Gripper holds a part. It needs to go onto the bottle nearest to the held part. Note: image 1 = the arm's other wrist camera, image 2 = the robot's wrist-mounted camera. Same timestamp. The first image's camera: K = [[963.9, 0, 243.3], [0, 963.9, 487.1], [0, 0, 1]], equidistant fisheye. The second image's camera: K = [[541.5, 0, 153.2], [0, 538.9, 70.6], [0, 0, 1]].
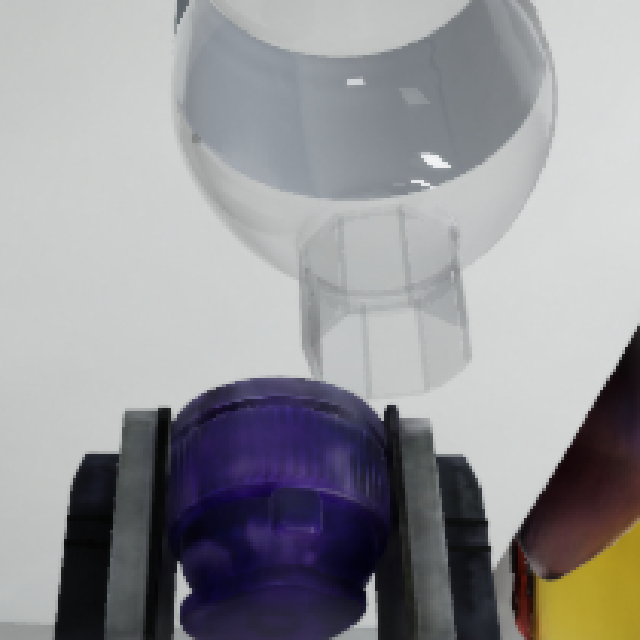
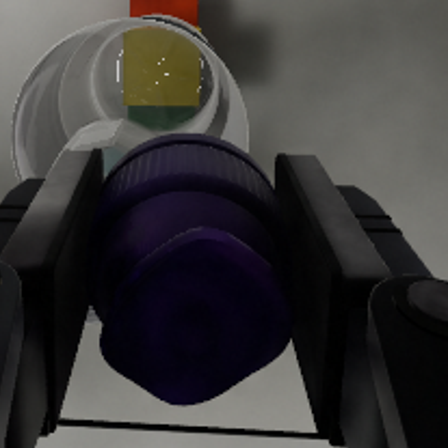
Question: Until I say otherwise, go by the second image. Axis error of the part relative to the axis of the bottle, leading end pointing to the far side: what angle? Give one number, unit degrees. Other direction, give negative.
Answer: -6
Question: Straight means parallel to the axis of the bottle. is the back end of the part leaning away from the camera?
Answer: yes
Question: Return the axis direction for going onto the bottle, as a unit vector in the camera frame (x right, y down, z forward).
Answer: [0.06, -0.11, 0.99]
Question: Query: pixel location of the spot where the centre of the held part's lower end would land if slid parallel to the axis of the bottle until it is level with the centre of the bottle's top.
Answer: (186, 192)
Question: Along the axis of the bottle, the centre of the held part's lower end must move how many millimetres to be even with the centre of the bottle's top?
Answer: 14.0 mm
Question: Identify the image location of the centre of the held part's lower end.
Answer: (187, 219)
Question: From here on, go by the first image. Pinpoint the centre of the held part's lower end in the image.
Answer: (276, 444)
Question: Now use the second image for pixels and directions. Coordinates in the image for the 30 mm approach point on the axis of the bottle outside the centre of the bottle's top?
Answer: (71, 275)
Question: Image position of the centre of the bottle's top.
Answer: (102, 203)
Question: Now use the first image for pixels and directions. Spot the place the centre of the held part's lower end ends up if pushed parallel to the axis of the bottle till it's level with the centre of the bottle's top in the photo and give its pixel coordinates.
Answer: (275, 363)
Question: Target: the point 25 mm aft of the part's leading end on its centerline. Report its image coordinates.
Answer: (277, 601)
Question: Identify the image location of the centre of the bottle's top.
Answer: (389, 354)
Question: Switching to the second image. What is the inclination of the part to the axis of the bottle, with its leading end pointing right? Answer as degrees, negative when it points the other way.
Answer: -1
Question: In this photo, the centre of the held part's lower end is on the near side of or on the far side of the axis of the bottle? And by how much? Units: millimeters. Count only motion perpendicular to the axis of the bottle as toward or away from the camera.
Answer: Near side, 5.9 mm
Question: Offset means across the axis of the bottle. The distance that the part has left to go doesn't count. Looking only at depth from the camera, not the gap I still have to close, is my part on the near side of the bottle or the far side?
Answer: It's on the near side.
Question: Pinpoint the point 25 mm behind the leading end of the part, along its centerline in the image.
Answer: (189, 312)
